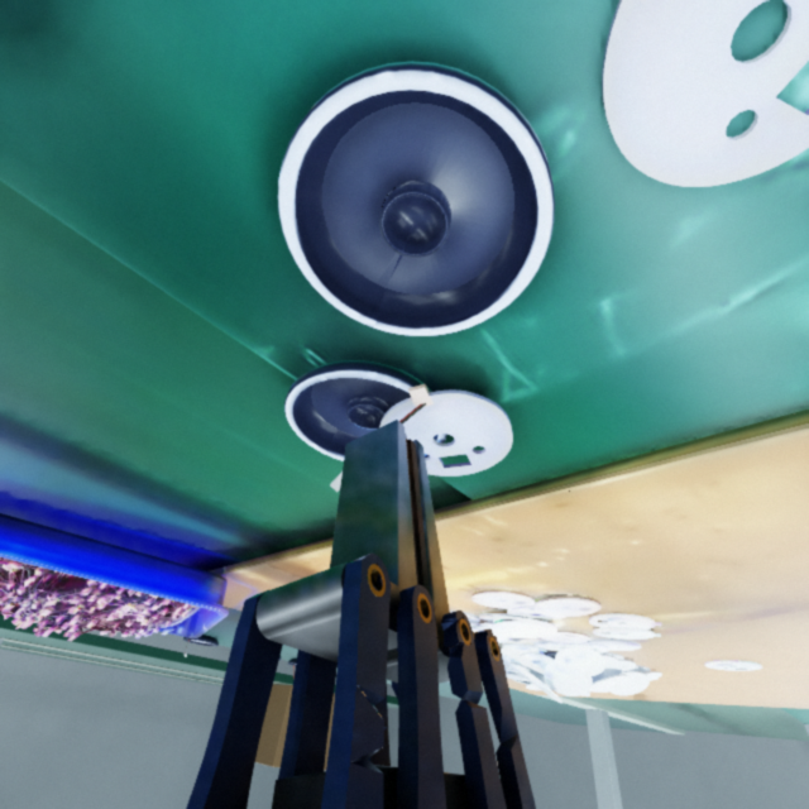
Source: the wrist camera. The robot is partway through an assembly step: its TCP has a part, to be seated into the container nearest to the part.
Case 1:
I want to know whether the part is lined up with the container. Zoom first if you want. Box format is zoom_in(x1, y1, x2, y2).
zoom_in(170, 230, 670, 730)
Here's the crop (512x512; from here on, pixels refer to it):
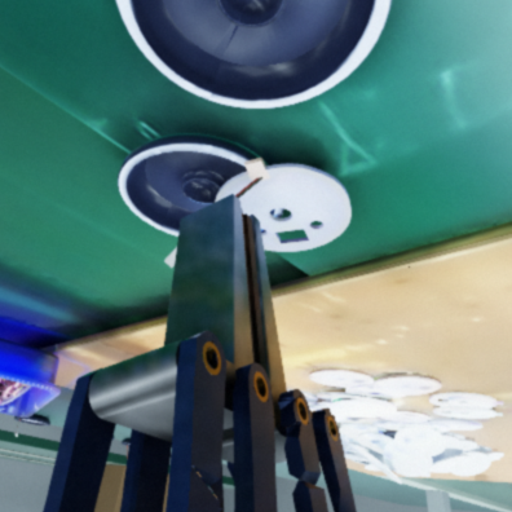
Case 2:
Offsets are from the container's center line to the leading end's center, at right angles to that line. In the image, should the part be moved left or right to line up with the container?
Left
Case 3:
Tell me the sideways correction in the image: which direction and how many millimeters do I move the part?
Left, 30.7 mm
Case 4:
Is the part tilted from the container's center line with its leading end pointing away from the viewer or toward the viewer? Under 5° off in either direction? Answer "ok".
ok
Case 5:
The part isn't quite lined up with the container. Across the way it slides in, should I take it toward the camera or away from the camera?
away
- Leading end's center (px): [278, 208]
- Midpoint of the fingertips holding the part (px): [220, 226]
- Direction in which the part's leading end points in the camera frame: [0.11, -0.76, 0.64]
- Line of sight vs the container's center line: 56°
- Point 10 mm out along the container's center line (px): [196, 221]
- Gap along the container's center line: 1.6 mm
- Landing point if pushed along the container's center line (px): [278, 205]
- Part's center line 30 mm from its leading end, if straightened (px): [273, 280]
